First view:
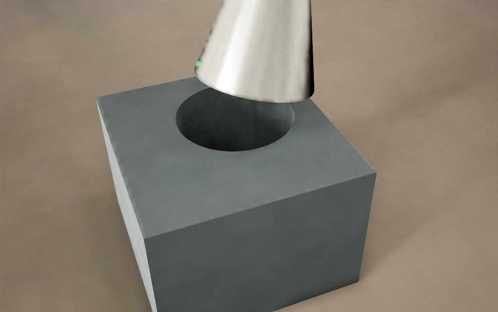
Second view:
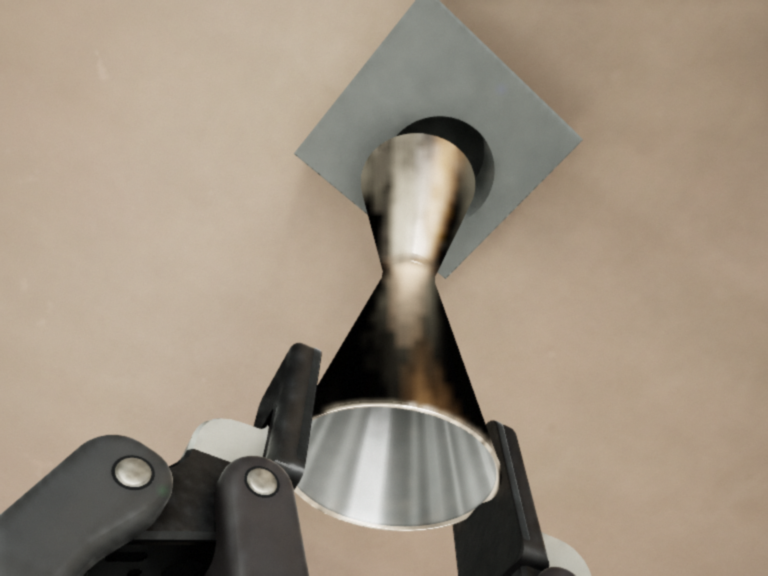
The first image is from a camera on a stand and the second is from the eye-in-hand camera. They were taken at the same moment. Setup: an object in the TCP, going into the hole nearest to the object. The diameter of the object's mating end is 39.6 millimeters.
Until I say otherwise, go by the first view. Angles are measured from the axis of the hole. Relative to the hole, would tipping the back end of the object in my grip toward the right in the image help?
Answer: No
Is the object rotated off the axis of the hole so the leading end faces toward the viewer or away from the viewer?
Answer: toward
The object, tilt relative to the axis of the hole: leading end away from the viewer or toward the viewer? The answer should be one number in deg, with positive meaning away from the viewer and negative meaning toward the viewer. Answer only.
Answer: -13.3
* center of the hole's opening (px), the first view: (234, 114)
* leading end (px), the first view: (254, 80)
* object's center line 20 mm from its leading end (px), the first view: (265, 19)
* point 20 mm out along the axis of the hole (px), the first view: (233, 64)
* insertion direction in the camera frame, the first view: [0.01, 0.78, 0.62]
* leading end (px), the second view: (417, 184)
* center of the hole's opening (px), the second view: (438, 173)
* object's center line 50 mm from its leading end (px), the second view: (408, 276)
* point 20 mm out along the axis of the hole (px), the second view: (440, 187)
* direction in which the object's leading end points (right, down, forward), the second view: [0.09, -0.65, 0.75]
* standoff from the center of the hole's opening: 16 mm
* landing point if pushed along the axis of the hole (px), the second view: (417, 174)
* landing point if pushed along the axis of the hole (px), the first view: (254, 120)
